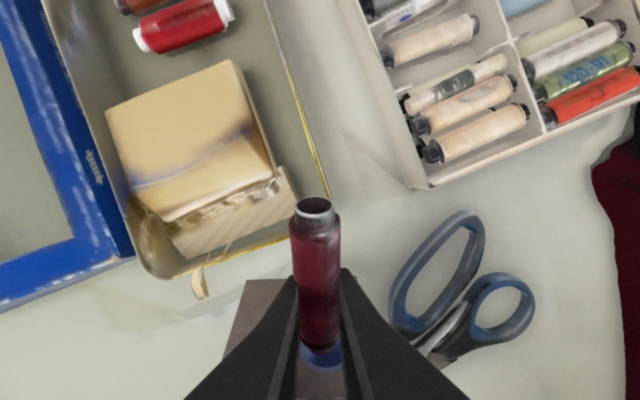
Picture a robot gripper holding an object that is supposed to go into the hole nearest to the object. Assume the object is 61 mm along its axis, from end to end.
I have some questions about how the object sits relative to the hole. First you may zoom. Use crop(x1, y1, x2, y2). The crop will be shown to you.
crop(220, 180, 440, 400)
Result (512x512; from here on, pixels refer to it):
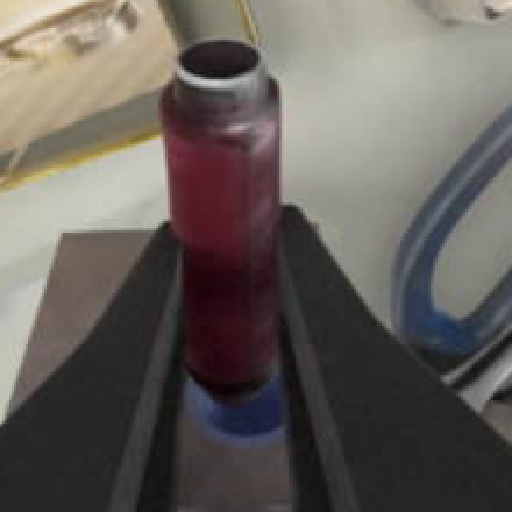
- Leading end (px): [233, 375]
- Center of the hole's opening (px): [247, 391]
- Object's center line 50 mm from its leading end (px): [222, 126]
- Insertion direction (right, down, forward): [0.04, 0.91, 0.42]

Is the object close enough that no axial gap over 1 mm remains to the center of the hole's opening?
No
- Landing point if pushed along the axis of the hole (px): [235, 405]
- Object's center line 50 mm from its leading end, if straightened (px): [218, 114]

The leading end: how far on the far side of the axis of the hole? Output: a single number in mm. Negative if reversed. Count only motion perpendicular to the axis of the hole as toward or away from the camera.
-3

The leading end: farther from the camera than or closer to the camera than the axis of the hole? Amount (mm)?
Closer, 3 mm

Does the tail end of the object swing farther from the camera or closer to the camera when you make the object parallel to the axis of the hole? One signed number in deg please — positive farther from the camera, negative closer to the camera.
4

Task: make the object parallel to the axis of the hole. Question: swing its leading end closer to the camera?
Yes
